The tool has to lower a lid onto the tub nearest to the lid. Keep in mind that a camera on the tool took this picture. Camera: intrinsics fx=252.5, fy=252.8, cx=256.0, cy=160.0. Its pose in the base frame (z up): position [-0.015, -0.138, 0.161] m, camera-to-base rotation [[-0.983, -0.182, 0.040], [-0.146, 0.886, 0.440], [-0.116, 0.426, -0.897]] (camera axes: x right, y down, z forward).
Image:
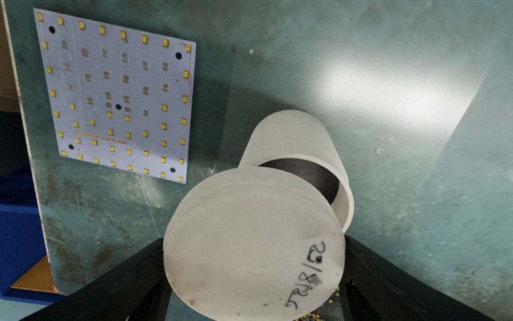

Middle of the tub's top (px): (289, 209)
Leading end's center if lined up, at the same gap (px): (289, 235)
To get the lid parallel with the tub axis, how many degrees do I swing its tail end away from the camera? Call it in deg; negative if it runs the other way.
1
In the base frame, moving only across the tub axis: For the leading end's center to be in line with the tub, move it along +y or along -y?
-y
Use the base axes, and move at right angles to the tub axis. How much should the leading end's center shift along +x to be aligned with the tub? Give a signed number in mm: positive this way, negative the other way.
-12.8
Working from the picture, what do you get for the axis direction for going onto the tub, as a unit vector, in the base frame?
[0.00, 0.00, -1.00]
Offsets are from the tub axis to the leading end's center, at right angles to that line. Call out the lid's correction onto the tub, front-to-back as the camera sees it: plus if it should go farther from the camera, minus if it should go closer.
-3.4 mm
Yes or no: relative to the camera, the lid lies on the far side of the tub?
Yes
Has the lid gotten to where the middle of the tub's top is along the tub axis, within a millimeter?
No
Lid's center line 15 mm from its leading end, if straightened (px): (248, 269)
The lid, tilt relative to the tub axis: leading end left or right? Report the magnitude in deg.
Left, 7 degrees
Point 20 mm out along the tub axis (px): (289, 243)
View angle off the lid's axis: 42 degrees
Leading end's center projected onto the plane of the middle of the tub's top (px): (258, 213)
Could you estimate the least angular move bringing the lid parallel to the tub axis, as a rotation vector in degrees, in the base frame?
[-1, 7, 0]
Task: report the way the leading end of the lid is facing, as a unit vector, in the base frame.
[0.11, 0.02, -0.99]
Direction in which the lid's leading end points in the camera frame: [0.00, -0.42, 0.91]
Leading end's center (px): (254, 238)
